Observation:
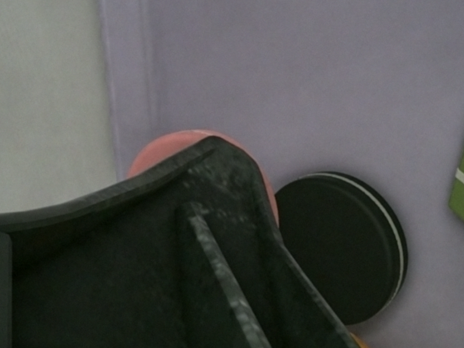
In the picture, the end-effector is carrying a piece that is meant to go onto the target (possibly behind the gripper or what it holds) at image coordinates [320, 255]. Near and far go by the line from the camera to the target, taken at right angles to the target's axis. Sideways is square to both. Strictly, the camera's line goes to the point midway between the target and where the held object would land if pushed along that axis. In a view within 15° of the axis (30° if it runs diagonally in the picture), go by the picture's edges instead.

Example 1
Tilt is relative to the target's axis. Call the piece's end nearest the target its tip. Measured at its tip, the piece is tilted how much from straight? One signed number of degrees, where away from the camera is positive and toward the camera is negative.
+5.5°

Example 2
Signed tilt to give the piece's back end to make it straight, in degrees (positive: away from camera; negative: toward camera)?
+5.5°

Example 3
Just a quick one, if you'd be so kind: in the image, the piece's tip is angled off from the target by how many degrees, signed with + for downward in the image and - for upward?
+3.3°

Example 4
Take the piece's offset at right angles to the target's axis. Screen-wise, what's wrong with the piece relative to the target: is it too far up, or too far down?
It's too far up on the screen.

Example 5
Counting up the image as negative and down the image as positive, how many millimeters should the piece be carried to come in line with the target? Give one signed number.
+25 mm

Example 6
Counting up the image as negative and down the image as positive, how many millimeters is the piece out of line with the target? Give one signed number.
-25 mm
